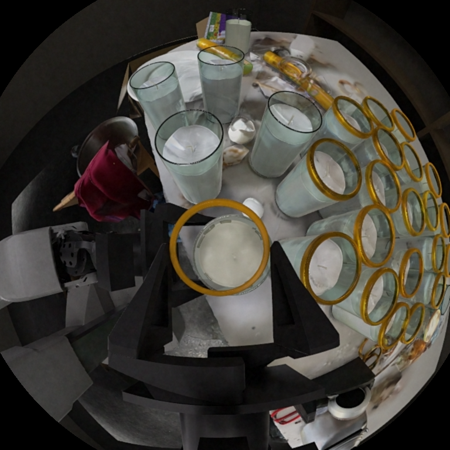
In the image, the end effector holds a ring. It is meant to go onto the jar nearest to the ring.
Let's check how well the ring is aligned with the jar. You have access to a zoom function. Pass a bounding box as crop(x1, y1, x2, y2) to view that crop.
crop(150, 180, 330, 360)
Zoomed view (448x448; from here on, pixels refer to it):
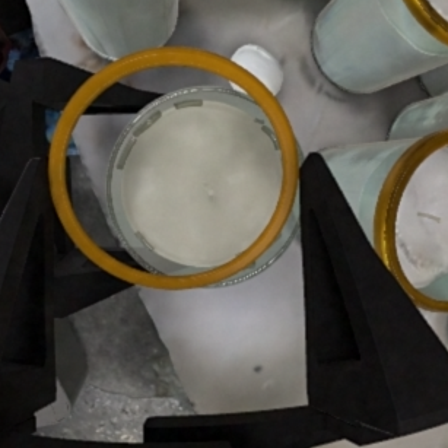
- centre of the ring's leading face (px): [173, 170]
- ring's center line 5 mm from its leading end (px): [173, 175]
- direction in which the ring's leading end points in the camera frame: [-0.03, -0.12, 0.99]
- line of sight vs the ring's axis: 14°
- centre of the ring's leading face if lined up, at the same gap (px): [210, 191]
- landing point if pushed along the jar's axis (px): [174, 170]
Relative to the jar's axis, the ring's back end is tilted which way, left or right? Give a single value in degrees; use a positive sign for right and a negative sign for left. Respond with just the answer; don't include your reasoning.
+1
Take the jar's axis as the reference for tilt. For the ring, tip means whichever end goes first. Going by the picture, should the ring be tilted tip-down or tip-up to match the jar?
tip-down
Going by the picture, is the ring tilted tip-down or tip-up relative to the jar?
tip-up
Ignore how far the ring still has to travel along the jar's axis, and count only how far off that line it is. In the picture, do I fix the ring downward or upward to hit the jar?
Fix it downward in the picture.
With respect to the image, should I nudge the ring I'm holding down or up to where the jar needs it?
down
